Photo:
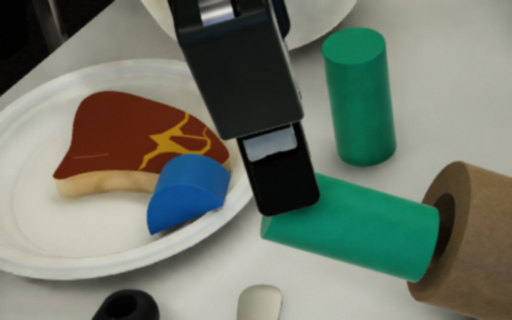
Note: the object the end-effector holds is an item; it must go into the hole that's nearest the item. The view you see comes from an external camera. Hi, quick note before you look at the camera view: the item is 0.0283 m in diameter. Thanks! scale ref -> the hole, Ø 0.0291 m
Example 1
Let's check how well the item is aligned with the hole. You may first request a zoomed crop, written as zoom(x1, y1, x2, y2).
zoom(242, 50, 512, 320)
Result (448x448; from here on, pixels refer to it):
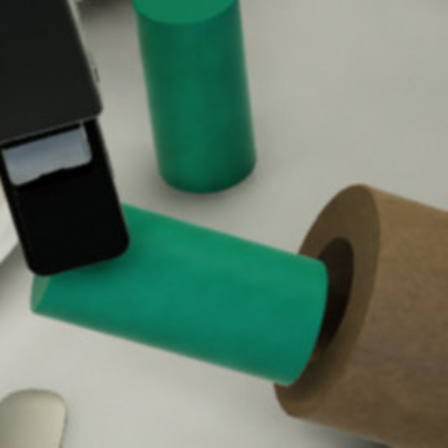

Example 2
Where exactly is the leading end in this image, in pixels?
[304, 323]

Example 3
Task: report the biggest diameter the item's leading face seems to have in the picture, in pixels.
129 px

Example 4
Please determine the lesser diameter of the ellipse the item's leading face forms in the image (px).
34 px

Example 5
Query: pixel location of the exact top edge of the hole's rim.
[342, 236]

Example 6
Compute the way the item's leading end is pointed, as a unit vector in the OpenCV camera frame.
[0.95, 0.28, 0.12]

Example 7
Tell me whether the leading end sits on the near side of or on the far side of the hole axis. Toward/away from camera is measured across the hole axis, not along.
Near side

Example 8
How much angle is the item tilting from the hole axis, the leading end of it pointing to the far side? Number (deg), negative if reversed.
-5

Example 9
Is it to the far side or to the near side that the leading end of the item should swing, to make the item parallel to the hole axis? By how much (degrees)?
Far side, 5 degrees

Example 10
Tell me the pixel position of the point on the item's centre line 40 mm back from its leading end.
[130, 273]

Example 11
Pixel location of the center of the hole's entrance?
[323, 299]

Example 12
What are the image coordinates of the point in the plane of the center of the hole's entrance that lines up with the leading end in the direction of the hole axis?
[332, 332]
